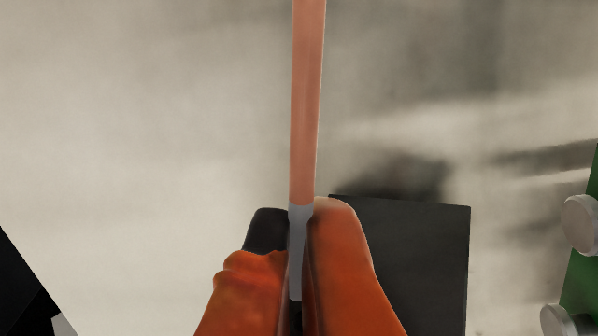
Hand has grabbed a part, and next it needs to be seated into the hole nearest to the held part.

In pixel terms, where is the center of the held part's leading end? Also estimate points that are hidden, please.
(297, 296)
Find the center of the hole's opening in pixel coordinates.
(305, 320)
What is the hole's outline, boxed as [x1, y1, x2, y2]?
[292, 309, 318, 332]
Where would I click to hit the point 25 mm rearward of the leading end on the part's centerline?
(301, 199)
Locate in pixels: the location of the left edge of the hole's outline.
(292, 324)
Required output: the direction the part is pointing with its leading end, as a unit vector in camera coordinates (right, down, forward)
[-0.03, 0.86, 0.51]
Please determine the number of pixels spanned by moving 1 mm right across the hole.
4.5
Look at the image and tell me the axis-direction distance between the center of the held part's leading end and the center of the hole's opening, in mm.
8.0
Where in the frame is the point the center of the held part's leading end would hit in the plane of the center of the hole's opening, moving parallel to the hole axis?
(303, 320)
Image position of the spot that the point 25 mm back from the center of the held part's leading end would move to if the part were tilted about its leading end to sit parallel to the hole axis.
(272, 201)
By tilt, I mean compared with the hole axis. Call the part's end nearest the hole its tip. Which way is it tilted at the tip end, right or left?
left
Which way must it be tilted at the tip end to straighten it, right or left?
right
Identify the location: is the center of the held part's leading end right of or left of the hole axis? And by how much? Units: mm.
0.5 mm left
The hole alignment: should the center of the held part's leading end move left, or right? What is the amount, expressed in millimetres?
0.5 mm right
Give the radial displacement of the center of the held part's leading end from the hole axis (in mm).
0.5
